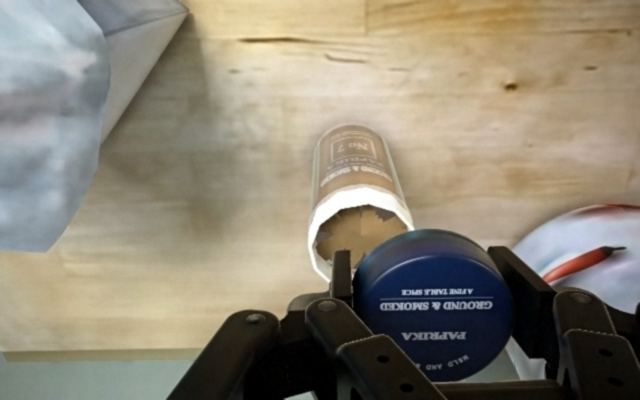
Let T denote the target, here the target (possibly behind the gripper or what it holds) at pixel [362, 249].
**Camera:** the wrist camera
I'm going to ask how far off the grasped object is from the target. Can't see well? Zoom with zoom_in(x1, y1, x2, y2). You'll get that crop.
zoom_in(250, 60, 590, 400)
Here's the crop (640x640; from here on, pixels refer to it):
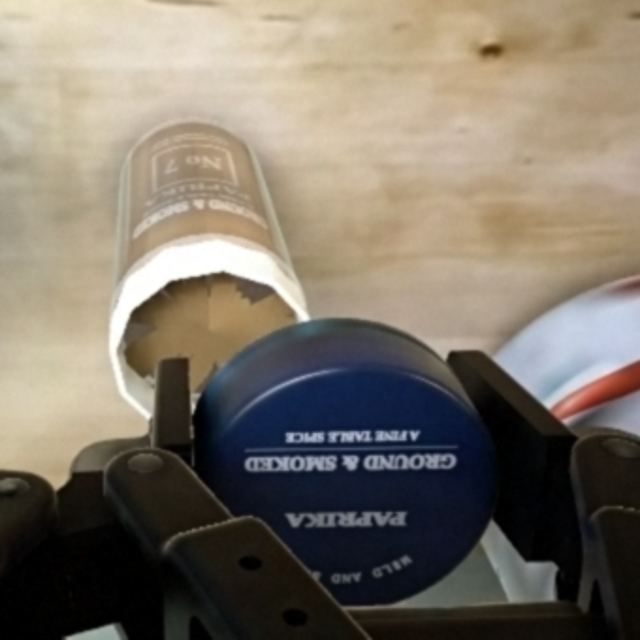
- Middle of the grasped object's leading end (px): (328, 444)
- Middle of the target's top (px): (212, 356)
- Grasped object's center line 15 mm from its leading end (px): (345, 495)
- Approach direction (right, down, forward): [0.00, -0.45, 0.89]
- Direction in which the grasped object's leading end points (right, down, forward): [0.02, -0.37, 0.93]
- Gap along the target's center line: 34.9 mm
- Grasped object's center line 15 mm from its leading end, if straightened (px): (346, 501)
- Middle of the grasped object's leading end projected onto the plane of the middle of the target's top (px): (295, 342)
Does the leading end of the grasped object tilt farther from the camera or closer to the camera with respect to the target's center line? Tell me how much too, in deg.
Farther, 5°
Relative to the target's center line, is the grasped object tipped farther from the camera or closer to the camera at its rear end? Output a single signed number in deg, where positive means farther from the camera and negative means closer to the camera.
-5
